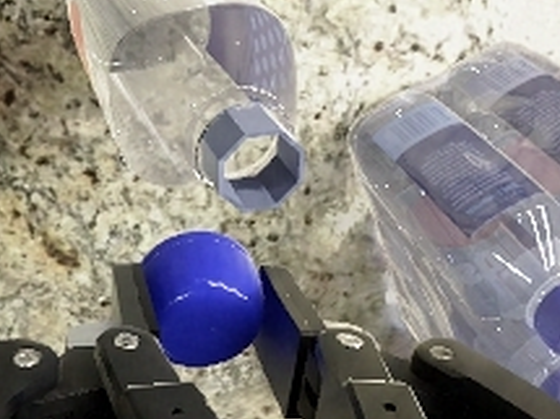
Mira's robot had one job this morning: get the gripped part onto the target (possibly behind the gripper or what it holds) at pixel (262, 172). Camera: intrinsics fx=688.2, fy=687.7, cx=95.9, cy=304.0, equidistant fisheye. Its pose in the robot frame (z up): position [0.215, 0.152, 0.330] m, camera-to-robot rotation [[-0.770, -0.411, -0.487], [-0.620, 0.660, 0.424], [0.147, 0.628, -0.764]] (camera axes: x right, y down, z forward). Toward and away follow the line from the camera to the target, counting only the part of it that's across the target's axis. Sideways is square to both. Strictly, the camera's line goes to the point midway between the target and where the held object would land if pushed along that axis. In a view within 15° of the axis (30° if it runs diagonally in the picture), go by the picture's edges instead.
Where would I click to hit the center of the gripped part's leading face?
(193, 276)
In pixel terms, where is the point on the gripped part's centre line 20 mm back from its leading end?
(205, 330)
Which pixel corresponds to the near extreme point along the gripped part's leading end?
(167, 235)
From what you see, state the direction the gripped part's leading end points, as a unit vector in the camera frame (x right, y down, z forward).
[-0.04, -0.67, 0.74]
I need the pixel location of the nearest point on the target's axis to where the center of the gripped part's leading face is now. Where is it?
(286, 206)
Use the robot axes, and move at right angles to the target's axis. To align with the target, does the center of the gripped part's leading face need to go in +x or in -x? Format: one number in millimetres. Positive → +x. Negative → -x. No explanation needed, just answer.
-5.3
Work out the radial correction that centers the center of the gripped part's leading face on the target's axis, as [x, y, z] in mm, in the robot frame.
[-5.3, -29.4, 0.0]
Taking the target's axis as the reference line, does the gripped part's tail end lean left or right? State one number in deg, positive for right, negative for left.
-6.8
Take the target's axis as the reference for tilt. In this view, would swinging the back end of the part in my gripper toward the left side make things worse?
Yes
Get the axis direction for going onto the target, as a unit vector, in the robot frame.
[0.00, 0.00, -1.00]
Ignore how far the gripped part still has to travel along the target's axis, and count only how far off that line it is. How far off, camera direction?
5.4 mm too far from the camera.
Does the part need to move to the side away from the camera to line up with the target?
No
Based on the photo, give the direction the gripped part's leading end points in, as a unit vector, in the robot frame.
[-0.05, -0.11, -0.99]
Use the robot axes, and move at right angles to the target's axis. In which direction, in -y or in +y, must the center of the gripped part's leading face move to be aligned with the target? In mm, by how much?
-y, 29.4 mm
